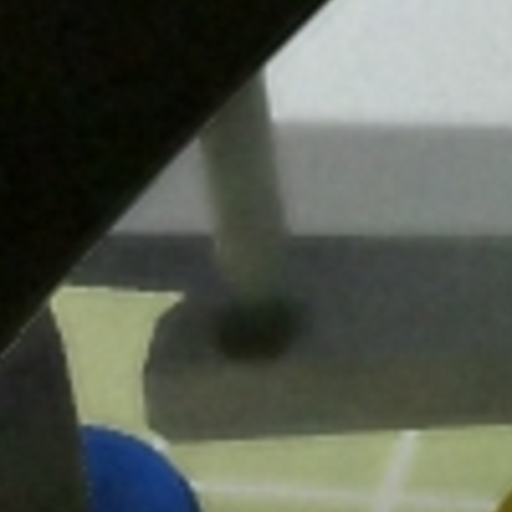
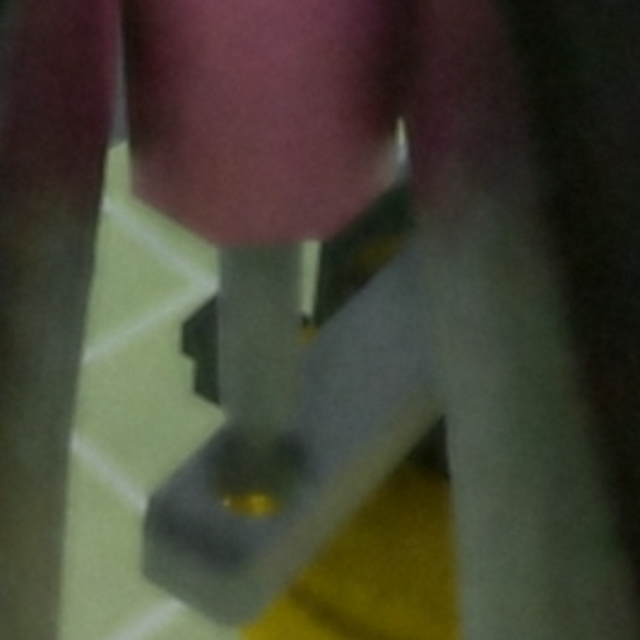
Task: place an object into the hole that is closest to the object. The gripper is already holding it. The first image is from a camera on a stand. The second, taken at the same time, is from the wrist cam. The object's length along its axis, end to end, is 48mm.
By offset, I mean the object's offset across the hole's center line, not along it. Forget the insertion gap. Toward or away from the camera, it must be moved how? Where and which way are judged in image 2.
Toward the camera
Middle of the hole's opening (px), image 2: [256, 470]
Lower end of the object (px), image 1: [263, 303]

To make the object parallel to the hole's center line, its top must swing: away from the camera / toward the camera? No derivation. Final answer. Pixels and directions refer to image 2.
Away

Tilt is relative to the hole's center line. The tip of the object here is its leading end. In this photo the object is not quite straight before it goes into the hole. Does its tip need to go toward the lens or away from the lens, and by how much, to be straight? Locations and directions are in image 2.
Toward the lens, 4°
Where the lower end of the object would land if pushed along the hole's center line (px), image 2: [257, 463]

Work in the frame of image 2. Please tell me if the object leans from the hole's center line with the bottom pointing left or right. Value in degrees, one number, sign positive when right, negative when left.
3

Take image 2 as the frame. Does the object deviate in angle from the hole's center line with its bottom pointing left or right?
Right
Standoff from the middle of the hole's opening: 2 mm
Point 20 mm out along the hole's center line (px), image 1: [244, 100]
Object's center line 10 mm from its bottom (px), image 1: [245, 192]
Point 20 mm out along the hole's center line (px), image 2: [275, 246]
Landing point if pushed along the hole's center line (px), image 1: [264, 325]
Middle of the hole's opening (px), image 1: [256, 328]
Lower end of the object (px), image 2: [259, 442]
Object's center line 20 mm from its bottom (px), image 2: [259, 229]

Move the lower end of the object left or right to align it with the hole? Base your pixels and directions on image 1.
Left

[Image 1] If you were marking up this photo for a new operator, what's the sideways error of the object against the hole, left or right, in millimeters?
Right, 1 mm
